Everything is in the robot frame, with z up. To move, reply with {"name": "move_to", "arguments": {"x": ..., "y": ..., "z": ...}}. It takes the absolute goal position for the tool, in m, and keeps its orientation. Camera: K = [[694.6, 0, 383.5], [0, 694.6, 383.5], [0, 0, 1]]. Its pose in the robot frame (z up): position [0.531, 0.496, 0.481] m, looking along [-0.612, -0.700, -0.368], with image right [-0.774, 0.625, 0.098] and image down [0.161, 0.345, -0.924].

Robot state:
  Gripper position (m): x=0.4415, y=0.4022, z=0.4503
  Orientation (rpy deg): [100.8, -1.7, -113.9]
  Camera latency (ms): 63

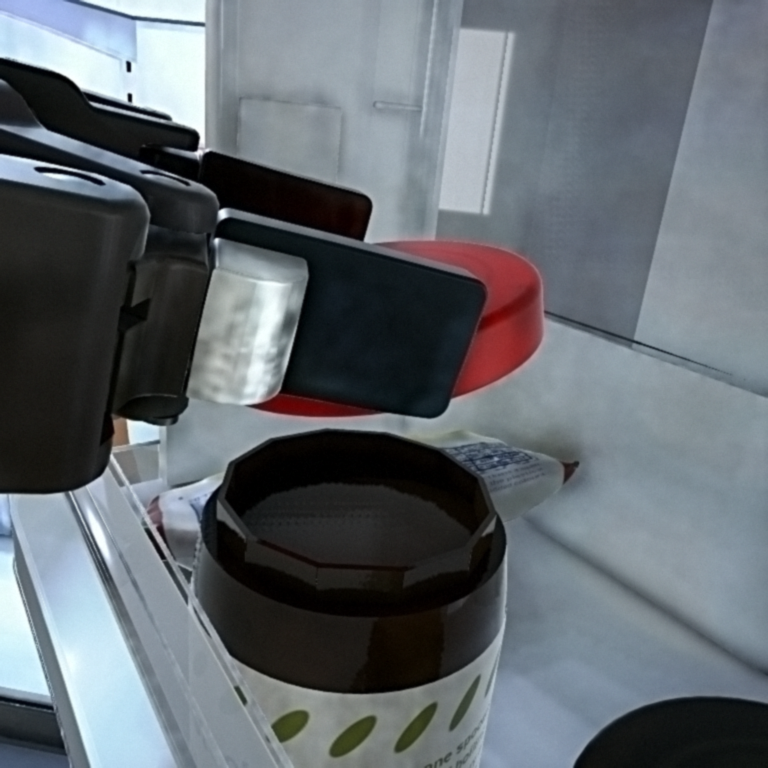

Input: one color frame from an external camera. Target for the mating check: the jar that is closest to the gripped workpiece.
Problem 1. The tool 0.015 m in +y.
{"name": "move_to", "arguments": {"x": 0.4415, "y": 0.4172, "z": 0.4503}}
